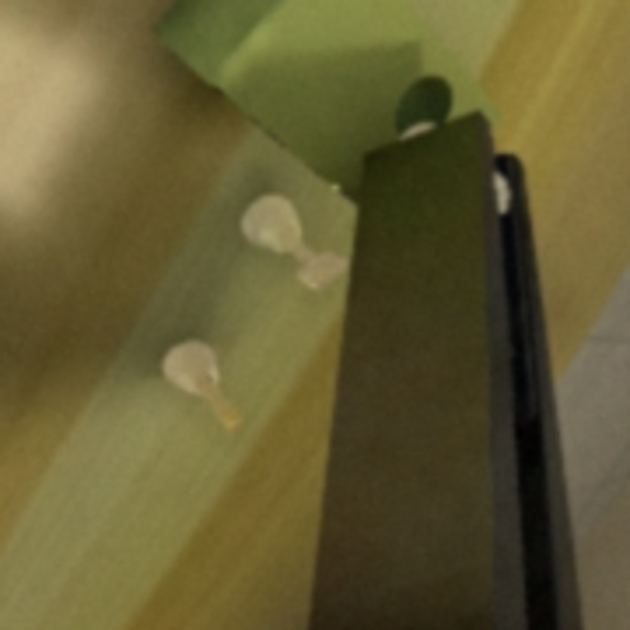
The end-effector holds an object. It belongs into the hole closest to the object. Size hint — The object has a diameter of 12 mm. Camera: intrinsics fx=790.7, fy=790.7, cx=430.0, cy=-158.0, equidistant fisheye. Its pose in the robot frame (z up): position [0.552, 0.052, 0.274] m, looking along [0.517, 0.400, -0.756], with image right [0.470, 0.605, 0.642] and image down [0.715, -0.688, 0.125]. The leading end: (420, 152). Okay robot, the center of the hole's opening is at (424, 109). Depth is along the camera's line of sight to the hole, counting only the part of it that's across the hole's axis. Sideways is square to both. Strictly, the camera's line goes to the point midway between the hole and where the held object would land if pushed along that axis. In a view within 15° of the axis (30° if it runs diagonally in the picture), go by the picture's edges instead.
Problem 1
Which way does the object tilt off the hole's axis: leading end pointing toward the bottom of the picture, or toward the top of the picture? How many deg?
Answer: 0 degrees

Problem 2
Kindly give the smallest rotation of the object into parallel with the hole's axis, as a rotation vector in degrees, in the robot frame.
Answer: [-1, 8, 0]

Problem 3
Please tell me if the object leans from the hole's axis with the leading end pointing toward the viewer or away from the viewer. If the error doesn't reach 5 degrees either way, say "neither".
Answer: Away

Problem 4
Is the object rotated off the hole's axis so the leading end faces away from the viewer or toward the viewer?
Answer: Away

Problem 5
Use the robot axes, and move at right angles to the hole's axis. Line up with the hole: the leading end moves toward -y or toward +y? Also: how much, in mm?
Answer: 7.1 mm +y

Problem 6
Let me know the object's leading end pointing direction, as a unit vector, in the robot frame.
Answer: [0.13, 0.02, -0.99]

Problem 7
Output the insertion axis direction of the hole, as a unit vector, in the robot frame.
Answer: [0.00, 0.00, -1.00]
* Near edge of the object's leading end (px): (398, 140)
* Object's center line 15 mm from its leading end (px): (468, 182)
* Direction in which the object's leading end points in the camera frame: [-0.56, -0.04, 0.83]
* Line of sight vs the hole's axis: 47 degrees
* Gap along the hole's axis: 3.4 mm
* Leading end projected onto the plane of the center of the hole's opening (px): (408, 145)
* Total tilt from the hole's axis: 8 degrees
